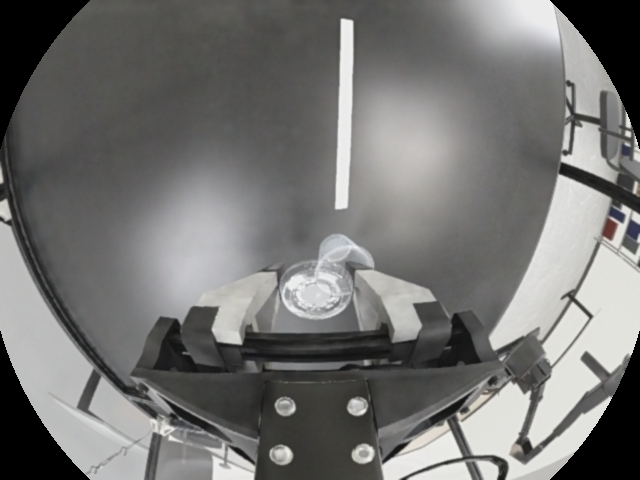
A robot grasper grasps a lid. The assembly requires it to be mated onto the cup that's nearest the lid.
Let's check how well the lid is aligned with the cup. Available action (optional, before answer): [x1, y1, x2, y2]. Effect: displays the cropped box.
[200, 160, 400, 360]
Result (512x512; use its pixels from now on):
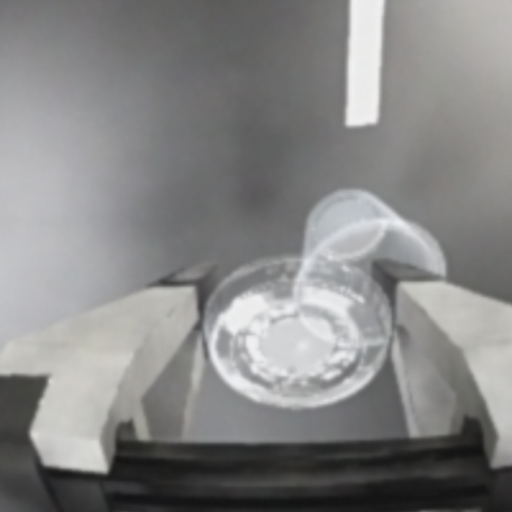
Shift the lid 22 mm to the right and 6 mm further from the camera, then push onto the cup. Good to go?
Not yet. Tilt the lid's rear end 7° to the right, pivoting on its leading end. Then make that move, and guide it straight on.
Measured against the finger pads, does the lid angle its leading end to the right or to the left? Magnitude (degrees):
0°
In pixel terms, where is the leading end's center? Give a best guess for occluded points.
(297,330)
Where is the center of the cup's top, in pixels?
(371,288)
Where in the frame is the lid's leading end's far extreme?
(319,391)
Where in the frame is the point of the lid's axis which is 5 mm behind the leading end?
(298,344)
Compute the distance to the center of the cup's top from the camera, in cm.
16.3 cm
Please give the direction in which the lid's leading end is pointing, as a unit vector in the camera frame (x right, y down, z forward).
[-0.02, -0.51, 0.86]
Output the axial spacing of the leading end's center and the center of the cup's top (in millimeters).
15 mm
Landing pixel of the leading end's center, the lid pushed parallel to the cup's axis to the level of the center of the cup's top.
(290,295)
